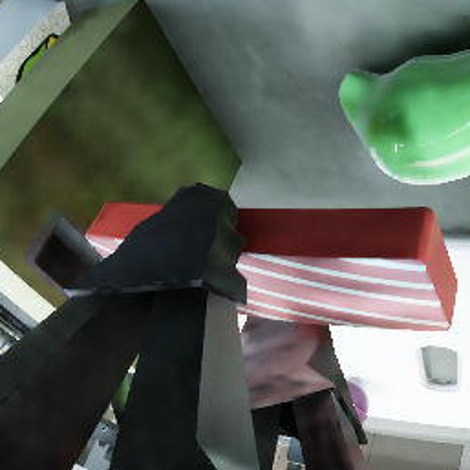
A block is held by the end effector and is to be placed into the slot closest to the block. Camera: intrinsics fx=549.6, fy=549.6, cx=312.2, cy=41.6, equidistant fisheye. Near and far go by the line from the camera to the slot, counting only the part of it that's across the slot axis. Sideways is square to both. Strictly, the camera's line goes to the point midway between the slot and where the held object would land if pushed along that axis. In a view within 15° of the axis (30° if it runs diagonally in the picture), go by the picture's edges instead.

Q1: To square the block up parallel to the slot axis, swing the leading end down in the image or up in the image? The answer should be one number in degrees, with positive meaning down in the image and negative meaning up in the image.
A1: -1

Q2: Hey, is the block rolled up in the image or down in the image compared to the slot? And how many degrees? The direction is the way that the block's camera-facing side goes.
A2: 2 degrees up

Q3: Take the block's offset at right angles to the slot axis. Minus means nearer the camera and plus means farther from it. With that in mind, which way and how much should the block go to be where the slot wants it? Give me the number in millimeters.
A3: -4 mm

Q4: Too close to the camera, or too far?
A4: Too far.

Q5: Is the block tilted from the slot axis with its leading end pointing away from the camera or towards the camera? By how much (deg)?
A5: 1 degree away

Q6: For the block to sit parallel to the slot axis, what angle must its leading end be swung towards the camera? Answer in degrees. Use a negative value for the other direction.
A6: 1

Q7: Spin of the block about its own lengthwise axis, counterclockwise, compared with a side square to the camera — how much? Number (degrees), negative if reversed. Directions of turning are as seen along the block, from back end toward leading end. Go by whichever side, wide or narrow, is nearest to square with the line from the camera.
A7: -31

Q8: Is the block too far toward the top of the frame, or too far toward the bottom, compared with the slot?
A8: Too far toward the top

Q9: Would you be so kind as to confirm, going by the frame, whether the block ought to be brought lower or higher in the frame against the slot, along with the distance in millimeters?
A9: Lower, 7 mm

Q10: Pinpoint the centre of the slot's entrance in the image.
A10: (83, 273)

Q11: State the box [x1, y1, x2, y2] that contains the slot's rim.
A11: [32, 215, 128, 324]

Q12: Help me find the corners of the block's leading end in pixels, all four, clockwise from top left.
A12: (104, 199), (161, 264), (143, 298), (81, 235)

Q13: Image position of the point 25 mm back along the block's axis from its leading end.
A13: (204, 261)

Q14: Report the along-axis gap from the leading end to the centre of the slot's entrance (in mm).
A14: 8

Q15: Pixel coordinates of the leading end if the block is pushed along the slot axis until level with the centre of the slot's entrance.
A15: (101, 247)

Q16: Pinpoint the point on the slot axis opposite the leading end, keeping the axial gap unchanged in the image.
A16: (106, 278)
